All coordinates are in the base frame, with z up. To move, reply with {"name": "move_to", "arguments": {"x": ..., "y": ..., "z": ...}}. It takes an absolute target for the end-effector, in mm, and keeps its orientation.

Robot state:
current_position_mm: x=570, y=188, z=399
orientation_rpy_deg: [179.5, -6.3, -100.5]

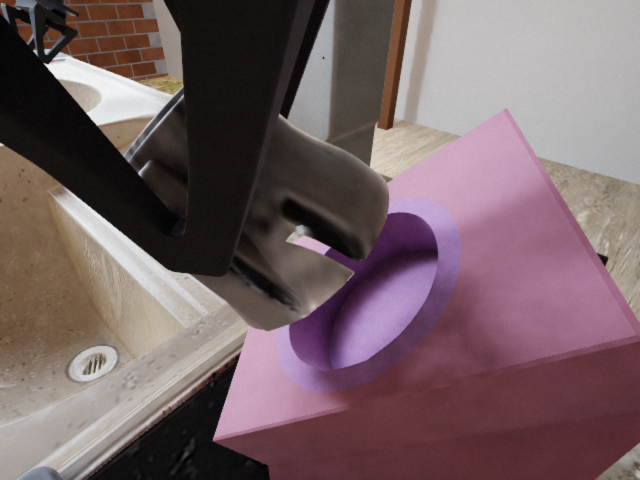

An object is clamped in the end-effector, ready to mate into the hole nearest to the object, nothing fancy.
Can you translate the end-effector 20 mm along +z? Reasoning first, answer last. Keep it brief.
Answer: Now at x=570, y=188, z=399
Move by x=0, y=0, z=20
x: 570 + 0 = 570
y: 188 + 0 = 188
z: 399 + 20 = 419
Answer: {"name": "move_to", "arguments": {"x": 570, "y": 188, "z": 419}}
